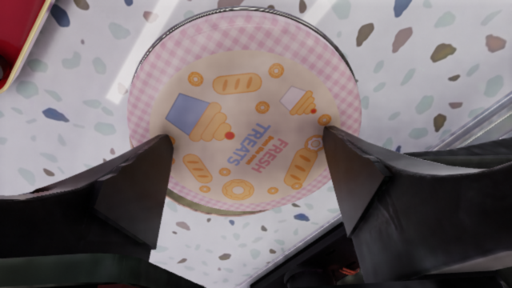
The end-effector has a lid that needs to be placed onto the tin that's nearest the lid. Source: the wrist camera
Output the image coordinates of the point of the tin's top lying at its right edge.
(321, 157)
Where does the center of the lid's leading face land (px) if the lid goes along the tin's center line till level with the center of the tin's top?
(246, 121)
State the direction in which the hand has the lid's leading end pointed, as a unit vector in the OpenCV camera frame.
[-0.03, -0.62, 0.78]
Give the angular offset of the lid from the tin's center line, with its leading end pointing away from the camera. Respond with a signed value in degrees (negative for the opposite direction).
-4
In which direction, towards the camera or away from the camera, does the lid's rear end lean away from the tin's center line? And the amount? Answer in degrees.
4° away
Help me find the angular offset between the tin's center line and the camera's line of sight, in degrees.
36
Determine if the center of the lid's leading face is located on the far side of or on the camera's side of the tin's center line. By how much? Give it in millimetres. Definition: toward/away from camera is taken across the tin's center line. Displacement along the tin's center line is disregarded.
25.8 mm to the camera's side
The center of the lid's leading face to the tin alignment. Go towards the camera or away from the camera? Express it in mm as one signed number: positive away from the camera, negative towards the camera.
25.8
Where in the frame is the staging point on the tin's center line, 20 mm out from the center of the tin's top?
(226, 171)
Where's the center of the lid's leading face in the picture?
(246, 127)
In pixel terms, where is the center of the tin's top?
(228, 152)
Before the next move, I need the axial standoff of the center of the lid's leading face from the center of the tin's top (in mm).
7.7
